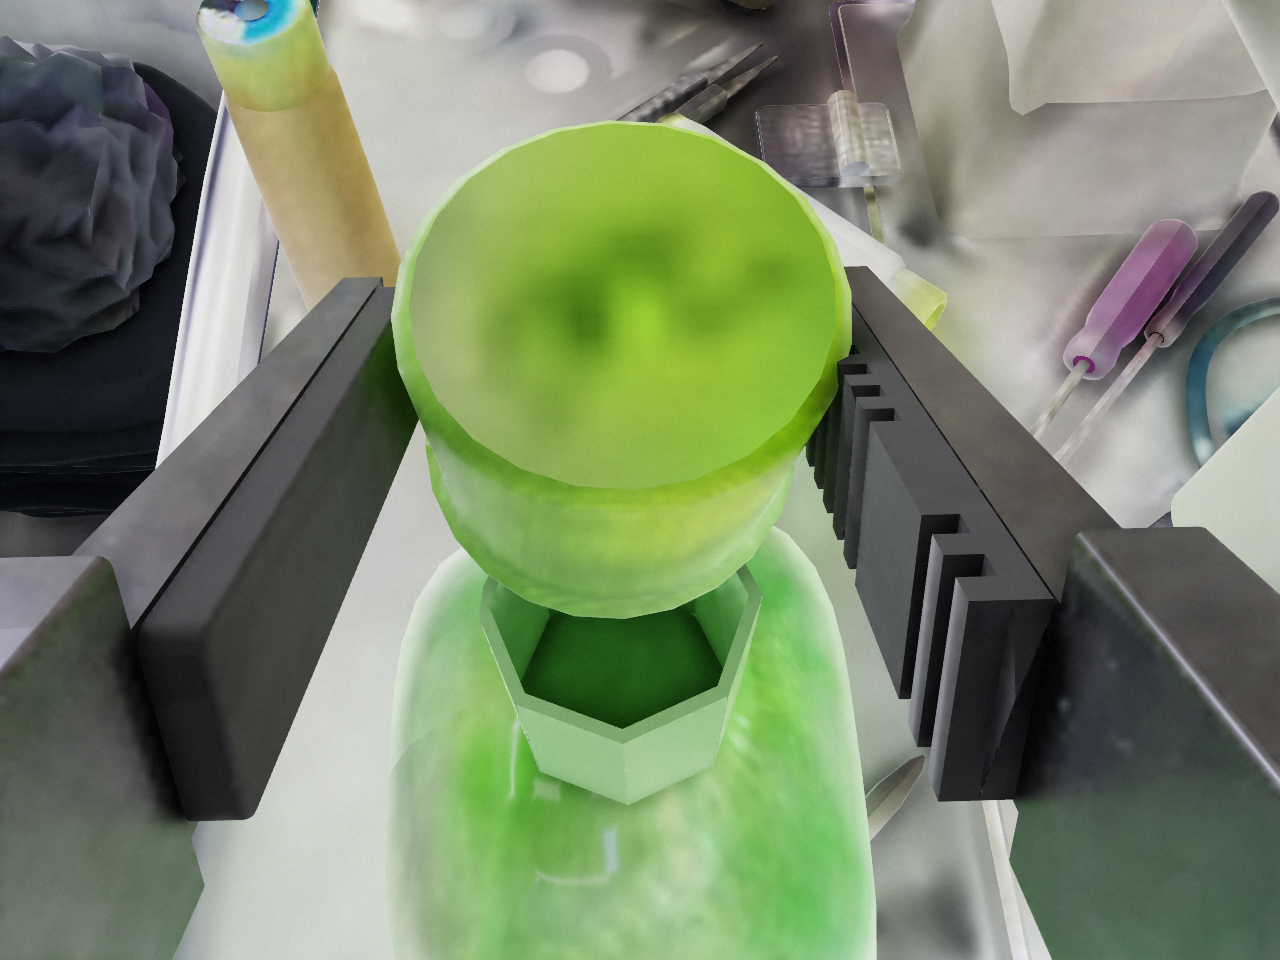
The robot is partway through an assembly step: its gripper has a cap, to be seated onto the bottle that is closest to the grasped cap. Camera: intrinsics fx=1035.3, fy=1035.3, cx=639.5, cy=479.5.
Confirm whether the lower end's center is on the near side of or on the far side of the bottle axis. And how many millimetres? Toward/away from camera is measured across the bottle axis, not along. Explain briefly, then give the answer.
Lower end at [610, 444], bottle at [619, 599]
Gap along the axis ≈ 12.2 mm
Pushed straight on, it lands at [613, 499]
Its miss has a component of 99.7 px to the far side
Scale that way ≈ 8.23 px/mm
Offset = 99.7 / 8.23 = 12.1 mm
=> 12.1 mm to the far side

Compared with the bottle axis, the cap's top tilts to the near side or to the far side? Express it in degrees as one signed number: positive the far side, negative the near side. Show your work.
Lower end at [610, 444]
30 mm back along its center line: [600, 293]
If it were straight, that would be at [601, 245]
The difference has a component of 45.4 px to the near side
At about 10.18 px/mm, that's 45.4 / 10.18 = 4.5 mm
Its top leans asin(4.5 / 30) = 9° that way, so its lower end points to the far side
=> -9

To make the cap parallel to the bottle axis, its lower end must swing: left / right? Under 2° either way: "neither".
neither

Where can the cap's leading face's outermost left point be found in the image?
[428, 453]

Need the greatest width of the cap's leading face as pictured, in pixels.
360

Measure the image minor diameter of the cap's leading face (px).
332

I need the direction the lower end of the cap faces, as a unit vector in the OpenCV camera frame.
[0.00, 0.35, 0.94]

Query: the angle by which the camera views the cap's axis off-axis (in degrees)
22
